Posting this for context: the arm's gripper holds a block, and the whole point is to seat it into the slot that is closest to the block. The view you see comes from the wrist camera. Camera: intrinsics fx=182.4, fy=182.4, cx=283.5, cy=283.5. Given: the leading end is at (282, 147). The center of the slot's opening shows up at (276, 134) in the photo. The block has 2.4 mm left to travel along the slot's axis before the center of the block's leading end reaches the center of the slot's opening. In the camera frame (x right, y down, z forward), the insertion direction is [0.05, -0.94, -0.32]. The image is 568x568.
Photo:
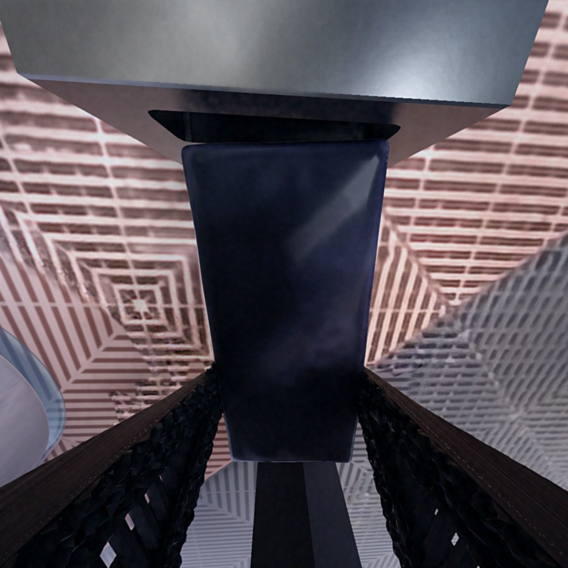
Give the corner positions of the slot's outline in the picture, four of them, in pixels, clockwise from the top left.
(140, 108), (406, 125), (370, 152), (182, 142)

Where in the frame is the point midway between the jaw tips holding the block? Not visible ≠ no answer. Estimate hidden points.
(289, 372)

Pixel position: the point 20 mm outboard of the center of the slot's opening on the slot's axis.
(274, 202)

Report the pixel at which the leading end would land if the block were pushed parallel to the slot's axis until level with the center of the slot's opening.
(283, 138)

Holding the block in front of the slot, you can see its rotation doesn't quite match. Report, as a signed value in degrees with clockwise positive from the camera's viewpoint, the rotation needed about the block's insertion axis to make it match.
+2 degrees

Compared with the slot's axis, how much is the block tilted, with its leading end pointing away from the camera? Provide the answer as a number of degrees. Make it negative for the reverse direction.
+3

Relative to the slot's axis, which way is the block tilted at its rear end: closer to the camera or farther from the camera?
closer

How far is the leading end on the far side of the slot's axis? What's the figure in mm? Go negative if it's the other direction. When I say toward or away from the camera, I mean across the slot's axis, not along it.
+2

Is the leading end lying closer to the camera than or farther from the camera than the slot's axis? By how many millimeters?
farther, 2 mm

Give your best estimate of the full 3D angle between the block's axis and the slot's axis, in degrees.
5°
